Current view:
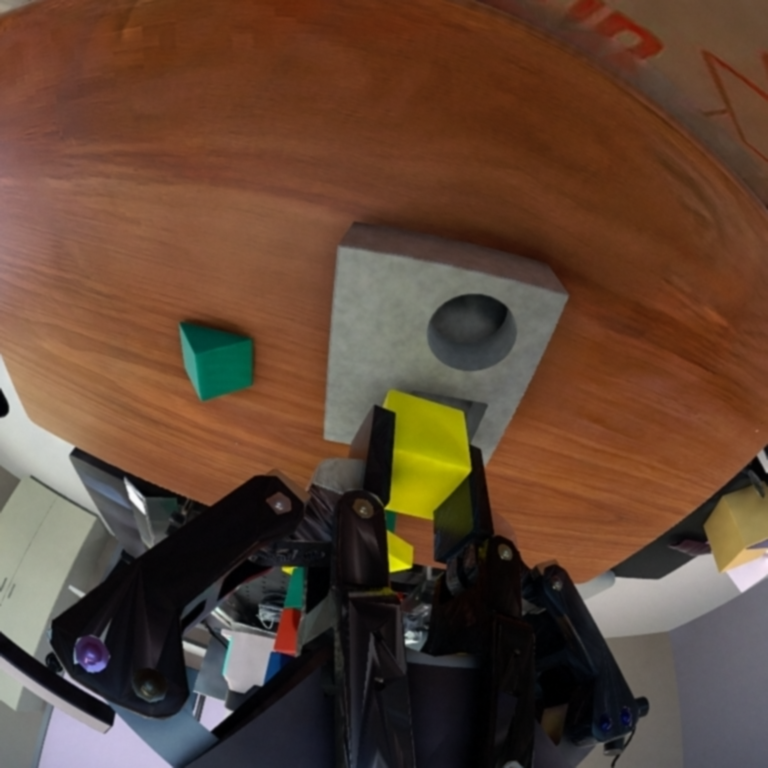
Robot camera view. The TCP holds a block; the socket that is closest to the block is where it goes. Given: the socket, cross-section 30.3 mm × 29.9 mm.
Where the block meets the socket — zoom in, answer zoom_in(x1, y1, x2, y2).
zoom_in(280, 310, 540, 570)
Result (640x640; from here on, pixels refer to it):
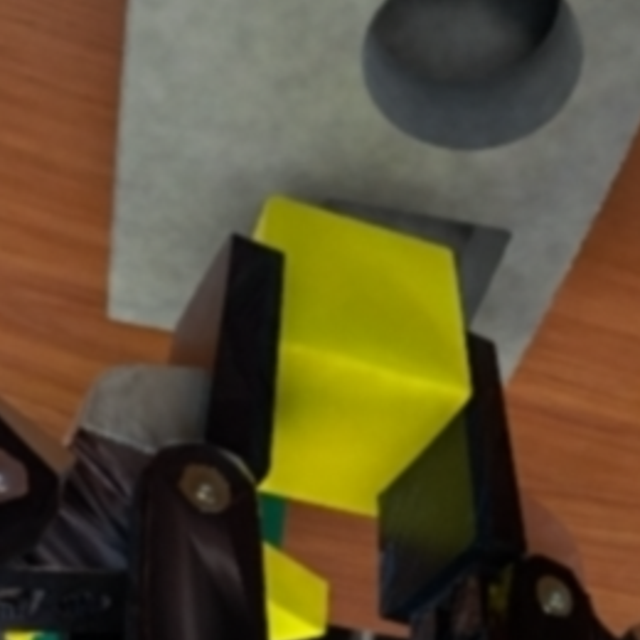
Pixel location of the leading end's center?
(329, 291)
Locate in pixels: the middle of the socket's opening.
(395, 282)
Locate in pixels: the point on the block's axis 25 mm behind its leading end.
(325, 412)
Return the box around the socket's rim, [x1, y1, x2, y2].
[288, 196, 514, 355]
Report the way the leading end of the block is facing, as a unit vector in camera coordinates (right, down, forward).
[0.08, -0.55, 0.83]
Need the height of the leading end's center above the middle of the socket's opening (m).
0.0065 m
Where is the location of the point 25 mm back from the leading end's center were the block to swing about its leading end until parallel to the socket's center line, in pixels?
(319, 424)
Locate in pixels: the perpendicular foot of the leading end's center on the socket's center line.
(396, 312)
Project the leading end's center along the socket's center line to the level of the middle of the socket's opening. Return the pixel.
(331, 261)
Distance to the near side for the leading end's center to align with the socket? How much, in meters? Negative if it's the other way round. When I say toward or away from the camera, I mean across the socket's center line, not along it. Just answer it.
-0.0045
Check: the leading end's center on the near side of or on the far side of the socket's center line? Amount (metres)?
Near side, 0.0045 m
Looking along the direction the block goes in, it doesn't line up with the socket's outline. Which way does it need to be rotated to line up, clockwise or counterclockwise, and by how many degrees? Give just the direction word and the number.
counterclockwise 8.6
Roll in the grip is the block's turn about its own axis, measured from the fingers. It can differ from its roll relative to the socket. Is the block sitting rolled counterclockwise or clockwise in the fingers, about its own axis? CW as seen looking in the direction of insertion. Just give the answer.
Counterclockwise
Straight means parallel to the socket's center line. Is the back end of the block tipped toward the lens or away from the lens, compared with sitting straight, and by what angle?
Toward the lens, 5.8°
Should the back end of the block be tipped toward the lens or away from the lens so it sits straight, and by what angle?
Away from the lens, 5.8°
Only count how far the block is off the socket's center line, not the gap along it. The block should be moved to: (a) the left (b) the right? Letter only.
b
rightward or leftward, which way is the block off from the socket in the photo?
leftward
